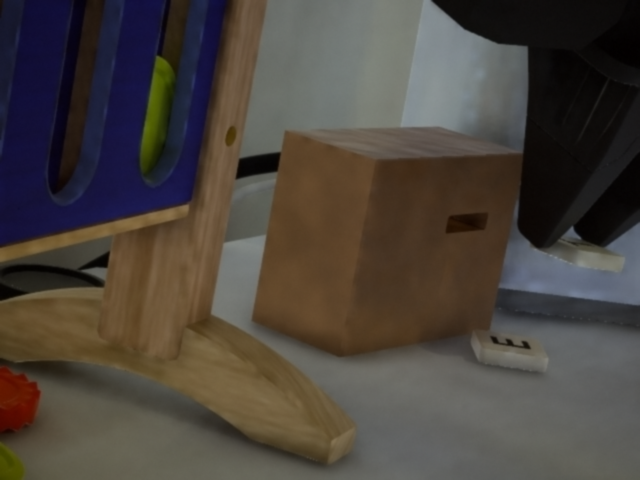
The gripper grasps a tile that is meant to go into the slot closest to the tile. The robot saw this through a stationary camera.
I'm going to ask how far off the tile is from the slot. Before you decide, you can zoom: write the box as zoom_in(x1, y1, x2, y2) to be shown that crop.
zoom_in(340, 120, 640, 420)
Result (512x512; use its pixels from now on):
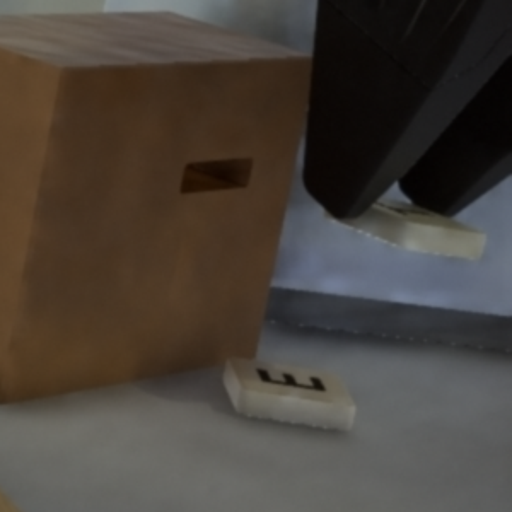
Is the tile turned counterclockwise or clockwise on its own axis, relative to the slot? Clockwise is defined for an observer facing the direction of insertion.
Clockwise
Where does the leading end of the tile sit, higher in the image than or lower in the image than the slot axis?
Higher
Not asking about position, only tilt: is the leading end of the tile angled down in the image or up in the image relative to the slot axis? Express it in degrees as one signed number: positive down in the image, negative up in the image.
-2
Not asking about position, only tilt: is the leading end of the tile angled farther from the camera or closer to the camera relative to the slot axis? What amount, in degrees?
Farther, 12 degrees
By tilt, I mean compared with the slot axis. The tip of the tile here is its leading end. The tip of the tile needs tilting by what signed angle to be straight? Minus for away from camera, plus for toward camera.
+12°
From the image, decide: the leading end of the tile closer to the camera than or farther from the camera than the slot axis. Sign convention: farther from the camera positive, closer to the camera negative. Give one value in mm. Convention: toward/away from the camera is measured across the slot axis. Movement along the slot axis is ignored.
5.2
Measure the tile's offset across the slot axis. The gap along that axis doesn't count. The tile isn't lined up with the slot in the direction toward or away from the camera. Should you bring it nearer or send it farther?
Nearer
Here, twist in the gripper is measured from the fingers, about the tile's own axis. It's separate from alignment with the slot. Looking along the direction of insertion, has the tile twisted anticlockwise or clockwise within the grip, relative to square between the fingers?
clockwise
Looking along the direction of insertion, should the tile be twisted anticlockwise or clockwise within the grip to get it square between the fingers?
anticlockwise
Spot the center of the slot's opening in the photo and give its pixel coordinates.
(217, 175)
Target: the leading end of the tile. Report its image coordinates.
(361, 208)
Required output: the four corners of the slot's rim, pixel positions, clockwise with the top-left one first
(185, 163), (254, 157), (248, 187), (179, 194)
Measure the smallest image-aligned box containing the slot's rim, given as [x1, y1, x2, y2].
[179, 157, 254, 194]
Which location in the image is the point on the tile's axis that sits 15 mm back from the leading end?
(428, 234)
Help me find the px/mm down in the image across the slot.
6.1
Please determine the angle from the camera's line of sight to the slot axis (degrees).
58 degrees
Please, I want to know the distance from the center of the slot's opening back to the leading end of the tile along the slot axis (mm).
24.8 mm
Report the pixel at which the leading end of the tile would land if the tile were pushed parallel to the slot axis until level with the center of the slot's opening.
(237, 166)
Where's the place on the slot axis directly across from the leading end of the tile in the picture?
(341, 217)
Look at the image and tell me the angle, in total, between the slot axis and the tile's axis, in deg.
12 degrees
